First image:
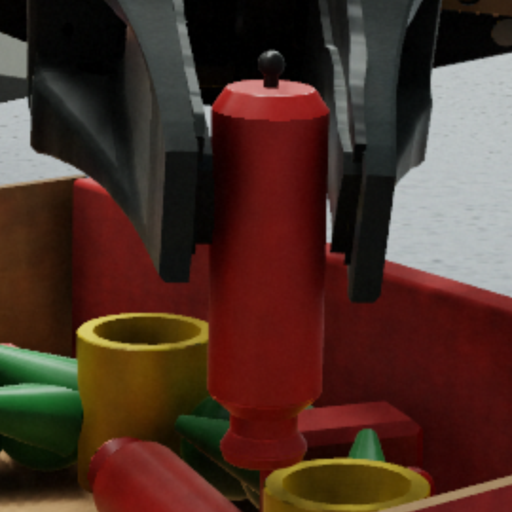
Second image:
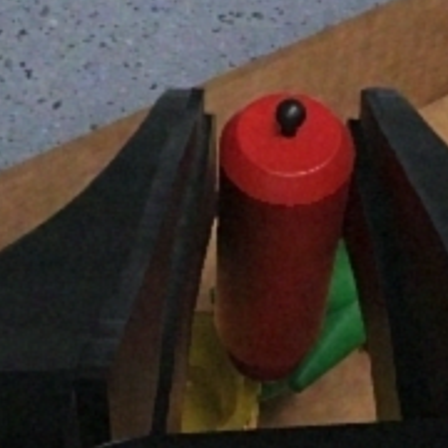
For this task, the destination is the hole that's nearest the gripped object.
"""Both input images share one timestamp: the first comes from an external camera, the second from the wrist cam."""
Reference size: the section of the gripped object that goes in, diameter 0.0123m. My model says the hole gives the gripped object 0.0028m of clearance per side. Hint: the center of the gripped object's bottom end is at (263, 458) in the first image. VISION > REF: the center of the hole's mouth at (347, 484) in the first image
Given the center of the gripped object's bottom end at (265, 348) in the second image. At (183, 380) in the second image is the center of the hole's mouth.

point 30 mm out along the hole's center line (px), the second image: (181, 281)

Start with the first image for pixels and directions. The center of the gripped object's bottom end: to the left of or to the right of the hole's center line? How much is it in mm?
12.0 mm left

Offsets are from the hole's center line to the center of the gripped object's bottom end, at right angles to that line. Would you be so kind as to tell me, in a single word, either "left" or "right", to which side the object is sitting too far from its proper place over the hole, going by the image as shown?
left
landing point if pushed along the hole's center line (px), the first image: (262, 492)
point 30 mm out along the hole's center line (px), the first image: (352, 281)

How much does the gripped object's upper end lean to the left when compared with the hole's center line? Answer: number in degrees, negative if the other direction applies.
-0.3
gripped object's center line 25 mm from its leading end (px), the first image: (266, 287)
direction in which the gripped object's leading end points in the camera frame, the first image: [-0.05, 0.96, 0.28]
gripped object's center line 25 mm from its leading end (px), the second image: (275, 261)

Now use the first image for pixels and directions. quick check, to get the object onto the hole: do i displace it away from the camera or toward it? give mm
away from the camera, 4.5 mm

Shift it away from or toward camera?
Away
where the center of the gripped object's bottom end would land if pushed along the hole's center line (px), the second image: (264, 362)

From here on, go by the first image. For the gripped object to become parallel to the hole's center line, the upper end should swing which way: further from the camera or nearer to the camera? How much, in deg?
0.3° further

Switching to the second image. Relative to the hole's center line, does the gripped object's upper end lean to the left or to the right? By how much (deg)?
0.3° left

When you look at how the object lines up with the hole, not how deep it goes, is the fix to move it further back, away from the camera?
No
